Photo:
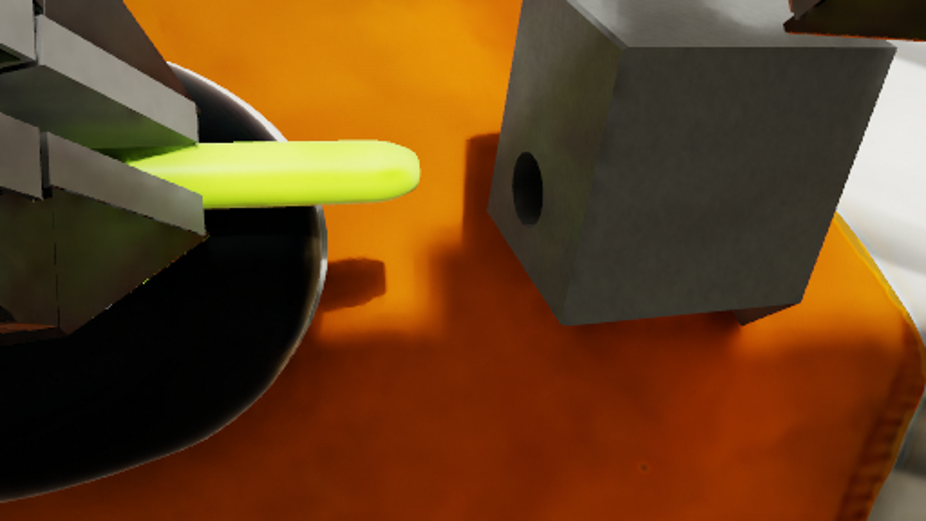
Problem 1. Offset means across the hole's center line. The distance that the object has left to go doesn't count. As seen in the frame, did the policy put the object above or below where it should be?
Above
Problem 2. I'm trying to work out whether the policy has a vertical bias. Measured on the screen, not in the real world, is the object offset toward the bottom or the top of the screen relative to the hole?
Top
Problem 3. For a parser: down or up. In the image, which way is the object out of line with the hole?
up
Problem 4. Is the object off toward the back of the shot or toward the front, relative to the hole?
Toward the back
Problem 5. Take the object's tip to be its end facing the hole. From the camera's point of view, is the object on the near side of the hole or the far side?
The far side.
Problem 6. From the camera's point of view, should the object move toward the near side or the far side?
Toward the near side.
